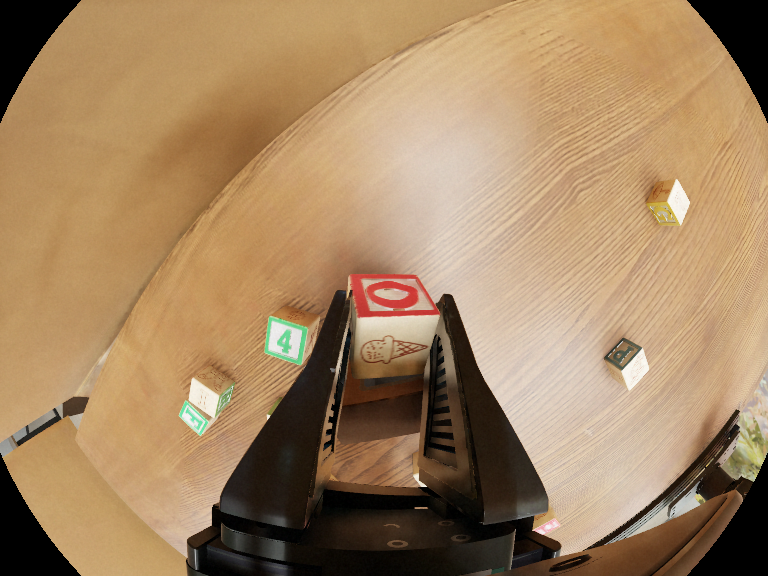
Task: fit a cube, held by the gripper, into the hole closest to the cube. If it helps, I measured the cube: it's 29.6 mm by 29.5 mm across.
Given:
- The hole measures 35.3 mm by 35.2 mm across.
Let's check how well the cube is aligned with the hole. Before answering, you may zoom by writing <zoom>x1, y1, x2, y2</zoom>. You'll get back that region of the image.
<zoom>250, 230, 520, 500</zoom>
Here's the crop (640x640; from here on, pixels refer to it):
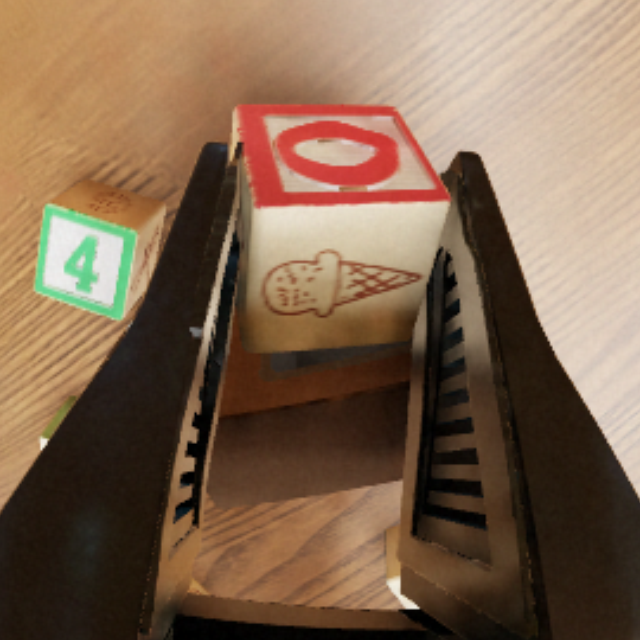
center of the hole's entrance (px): (353, 299)
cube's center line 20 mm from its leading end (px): (327, 201)
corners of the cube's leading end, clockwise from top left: (224, 240), (369, 235), (414, 342), (242, 355)
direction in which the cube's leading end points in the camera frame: [-0.12, 0.86, 0.50]
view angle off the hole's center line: 53°
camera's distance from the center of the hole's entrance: 14.5 cm
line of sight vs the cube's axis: 47°
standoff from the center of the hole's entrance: 15.5 mm
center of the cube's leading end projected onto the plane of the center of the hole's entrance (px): (334, 350)
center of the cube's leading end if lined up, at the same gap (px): (335, 240)
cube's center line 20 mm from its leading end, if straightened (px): (282, 196)
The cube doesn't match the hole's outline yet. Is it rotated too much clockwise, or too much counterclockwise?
It's rotated too much counterclockwise.
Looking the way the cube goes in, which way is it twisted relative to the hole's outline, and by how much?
Counterclockwise, 10°
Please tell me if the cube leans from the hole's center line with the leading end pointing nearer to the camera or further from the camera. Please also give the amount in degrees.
10° further
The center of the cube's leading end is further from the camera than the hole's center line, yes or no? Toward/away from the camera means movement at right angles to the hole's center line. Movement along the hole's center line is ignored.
no
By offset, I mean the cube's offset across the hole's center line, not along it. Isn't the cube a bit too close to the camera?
Yes
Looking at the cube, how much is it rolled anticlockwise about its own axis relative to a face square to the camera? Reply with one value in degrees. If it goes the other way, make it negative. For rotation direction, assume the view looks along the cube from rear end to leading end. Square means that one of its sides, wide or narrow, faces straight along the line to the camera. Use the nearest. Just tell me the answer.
+18
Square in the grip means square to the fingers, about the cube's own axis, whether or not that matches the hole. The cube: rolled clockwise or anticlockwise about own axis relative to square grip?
anticlockwise
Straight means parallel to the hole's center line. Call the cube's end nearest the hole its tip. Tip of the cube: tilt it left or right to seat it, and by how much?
Right by 20°
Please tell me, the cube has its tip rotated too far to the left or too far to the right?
Too far to the left.
